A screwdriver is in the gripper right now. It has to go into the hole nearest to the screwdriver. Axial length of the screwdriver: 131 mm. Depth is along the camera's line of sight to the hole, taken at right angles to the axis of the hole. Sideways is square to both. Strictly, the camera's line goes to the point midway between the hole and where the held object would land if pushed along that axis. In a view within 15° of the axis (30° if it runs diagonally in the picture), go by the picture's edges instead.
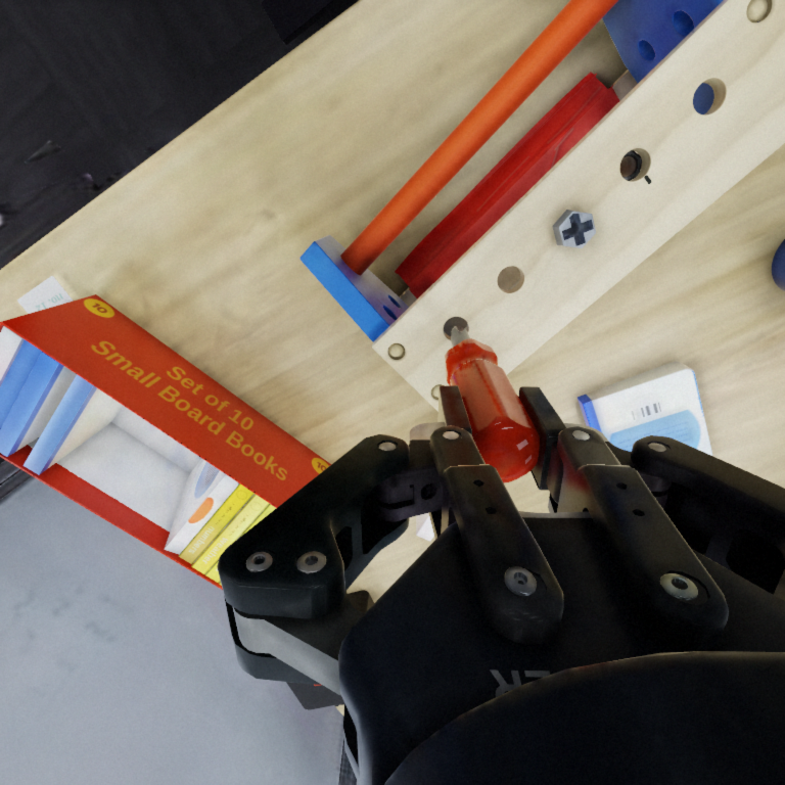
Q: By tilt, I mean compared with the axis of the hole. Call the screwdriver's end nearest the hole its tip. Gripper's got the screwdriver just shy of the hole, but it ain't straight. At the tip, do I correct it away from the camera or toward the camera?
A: Away
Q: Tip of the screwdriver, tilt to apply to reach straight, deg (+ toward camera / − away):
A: -3°
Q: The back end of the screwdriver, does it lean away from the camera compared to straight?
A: Yes
